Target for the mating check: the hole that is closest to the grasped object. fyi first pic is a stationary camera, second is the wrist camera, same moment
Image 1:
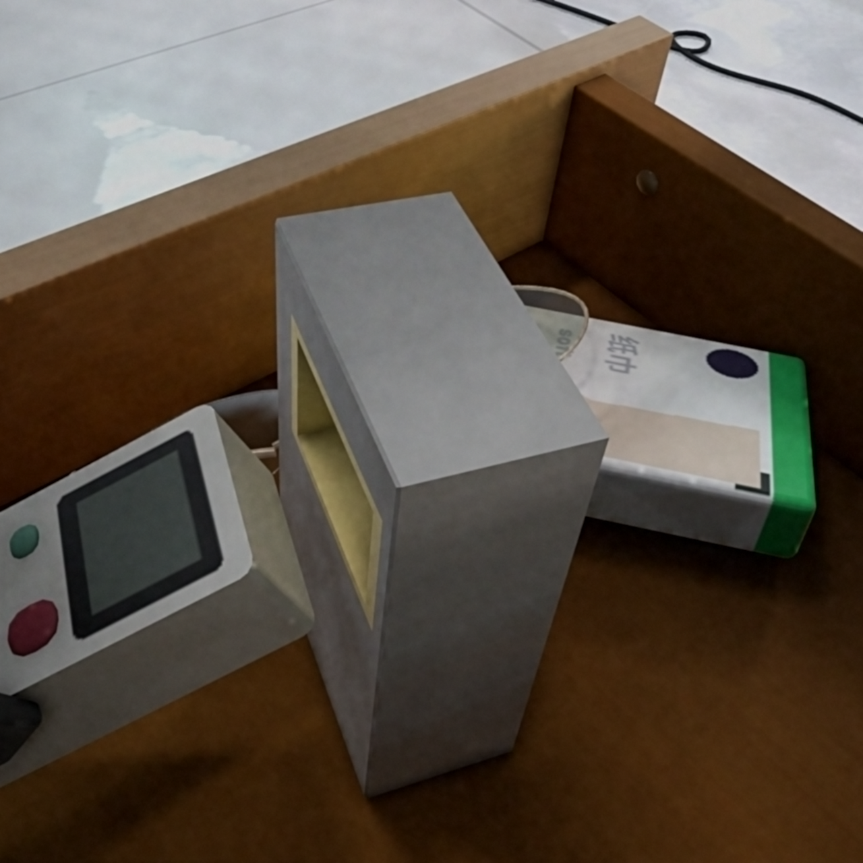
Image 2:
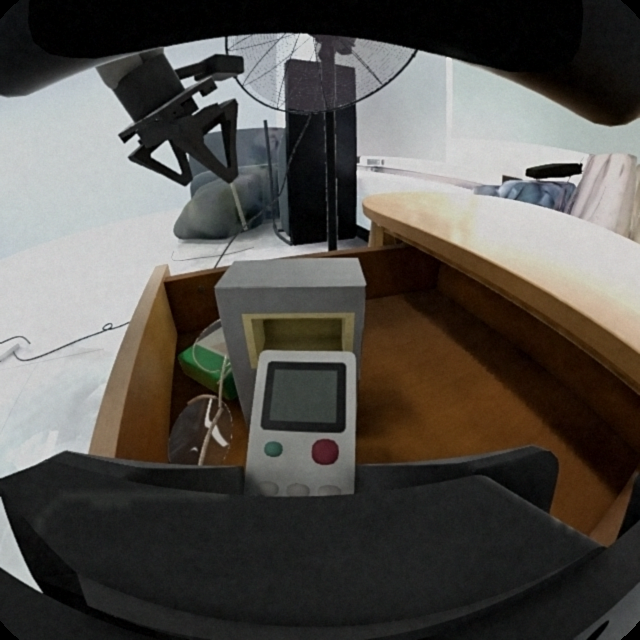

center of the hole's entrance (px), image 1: (330, 469)
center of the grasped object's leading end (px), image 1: (263, 511)
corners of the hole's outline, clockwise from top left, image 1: (297, 337), (373, 512), (365, 605), (297, 435)
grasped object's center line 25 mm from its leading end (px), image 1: (144, 573)
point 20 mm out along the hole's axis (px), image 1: (225, 493)
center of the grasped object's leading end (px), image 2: (309, 362)
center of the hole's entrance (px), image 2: (299, 342)
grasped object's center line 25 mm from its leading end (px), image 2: (306, 417)
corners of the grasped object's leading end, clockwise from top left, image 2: (261, 350), (354, 351), (352, 373), (271, 371)
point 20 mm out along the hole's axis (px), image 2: (296, 369)
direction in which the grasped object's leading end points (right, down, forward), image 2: [0.04, -0.84, 0.54]
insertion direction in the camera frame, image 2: [0.01, -0.51, 0.86]
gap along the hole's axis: 14.5 mm
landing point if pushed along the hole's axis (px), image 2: (310, 344)
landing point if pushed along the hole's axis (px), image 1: (339, 493)

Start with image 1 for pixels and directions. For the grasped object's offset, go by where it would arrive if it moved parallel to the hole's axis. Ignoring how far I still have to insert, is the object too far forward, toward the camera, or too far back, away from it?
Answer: It's too far forward.

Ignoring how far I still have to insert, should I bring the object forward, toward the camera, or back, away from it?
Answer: I should bring it back.

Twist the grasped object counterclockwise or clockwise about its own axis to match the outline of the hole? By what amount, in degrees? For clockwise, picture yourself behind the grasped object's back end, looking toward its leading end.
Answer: 1 degree clockwise

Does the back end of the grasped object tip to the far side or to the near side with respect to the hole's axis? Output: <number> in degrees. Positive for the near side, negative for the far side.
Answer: -23

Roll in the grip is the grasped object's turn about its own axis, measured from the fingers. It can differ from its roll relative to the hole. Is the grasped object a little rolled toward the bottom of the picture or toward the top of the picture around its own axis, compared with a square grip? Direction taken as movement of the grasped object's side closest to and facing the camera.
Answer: up
